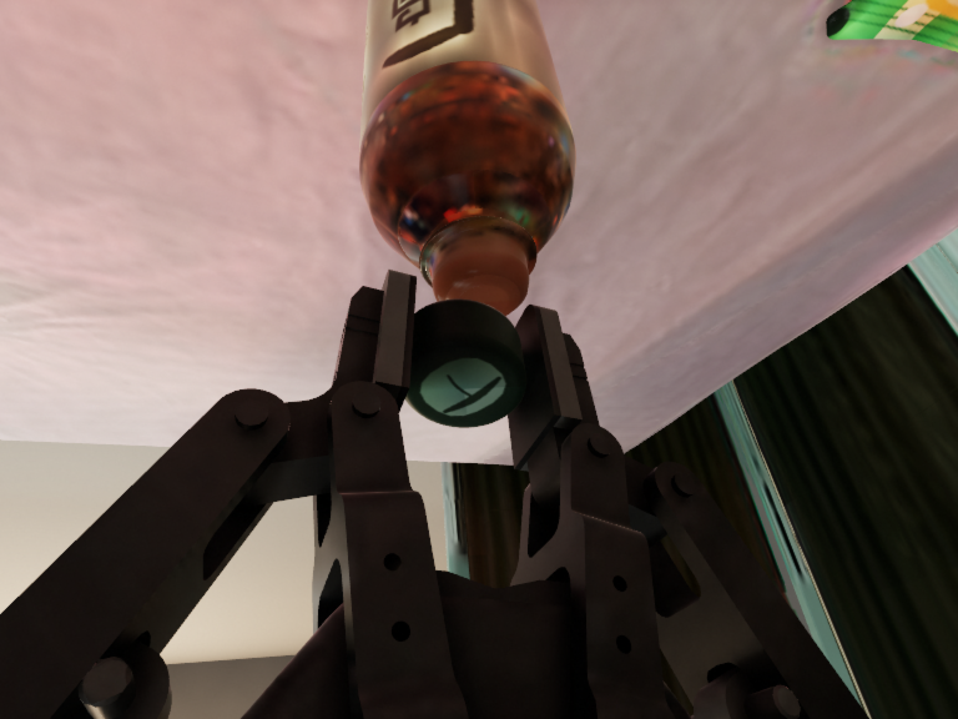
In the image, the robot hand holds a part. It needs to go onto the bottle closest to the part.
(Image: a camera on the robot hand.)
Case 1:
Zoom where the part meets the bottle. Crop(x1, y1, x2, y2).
crop(330, 220, 550, 440)
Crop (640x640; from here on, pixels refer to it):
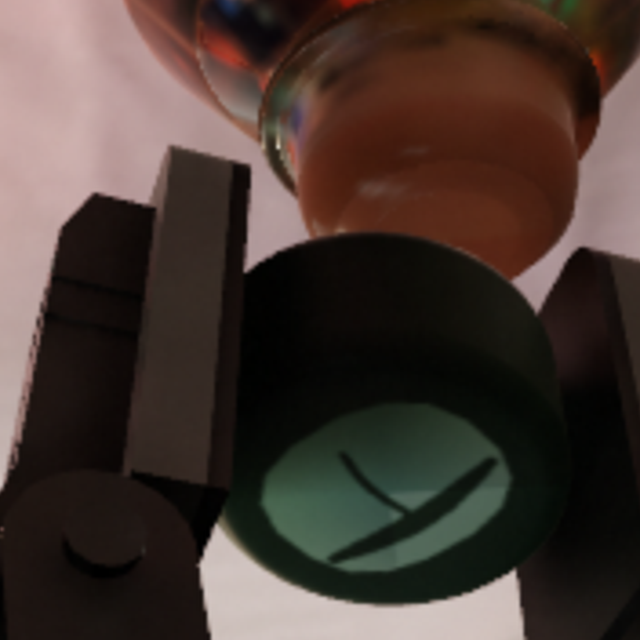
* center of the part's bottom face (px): [377, 362]
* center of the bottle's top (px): [446, 242]
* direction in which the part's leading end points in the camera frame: [-0.06, -0.68, 0.73]
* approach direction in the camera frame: [-0.10, -0.84, 0.54]
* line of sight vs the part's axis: 41.3°
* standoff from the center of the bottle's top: 12.2 mm
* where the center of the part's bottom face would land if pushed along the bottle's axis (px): [365, 251]
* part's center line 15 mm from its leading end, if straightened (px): [392, 513]
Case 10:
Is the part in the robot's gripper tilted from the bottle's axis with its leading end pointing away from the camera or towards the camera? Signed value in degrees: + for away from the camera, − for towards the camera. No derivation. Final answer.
14.4
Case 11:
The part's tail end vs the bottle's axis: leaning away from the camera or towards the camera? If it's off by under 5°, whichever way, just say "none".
towards
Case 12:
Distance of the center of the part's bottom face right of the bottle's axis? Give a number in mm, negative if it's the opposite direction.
-7.3
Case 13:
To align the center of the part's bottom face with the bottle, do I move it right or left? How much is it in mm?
right, 7.3 mm
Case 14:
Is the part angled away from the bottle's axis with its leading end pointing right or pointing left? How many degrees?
right, 1.2°
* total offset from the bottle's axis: 7.3 mm
